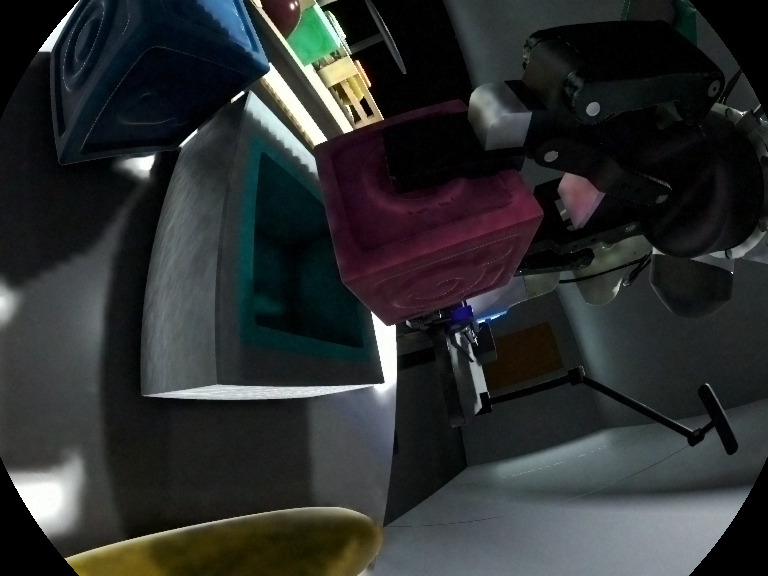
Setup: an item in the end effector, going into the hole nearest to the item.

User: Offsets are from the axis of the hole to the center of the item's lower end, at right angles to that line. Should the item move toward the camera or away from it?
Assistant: toward

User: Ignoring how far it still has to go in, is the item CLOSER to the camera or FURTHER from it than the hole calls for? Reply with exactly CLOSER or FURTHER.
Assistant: FURTHER

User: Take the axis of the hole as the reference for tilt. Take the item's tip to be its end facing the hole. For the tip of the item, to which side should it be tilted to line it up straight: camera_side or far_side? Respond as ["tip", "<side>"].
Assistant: ["tip", "far_side"]

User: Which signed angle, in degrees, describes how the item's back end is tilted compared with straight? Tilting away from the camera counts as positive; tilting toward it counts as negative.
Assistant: +11°

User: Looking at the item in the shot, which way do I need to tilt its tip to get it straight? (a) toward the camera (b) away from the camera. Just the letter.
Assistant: b
